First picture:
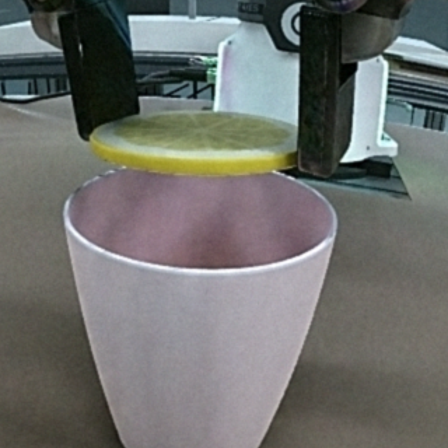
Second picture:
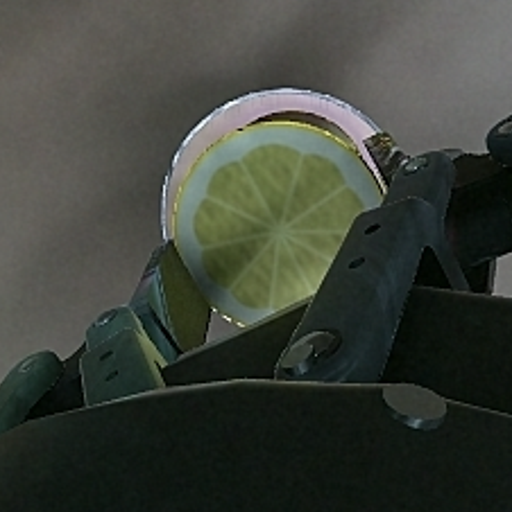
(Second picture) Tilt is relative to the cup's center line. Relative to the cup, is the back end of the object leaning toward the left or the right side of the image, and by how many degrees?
Toward the left side, 3 degrees
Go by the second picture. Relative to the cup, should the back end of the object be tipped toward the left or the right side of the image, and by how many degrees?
Toward the right side, 3 degrees
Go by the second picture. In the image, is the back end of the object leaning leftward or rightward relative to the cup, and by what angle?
Leftward, 3°
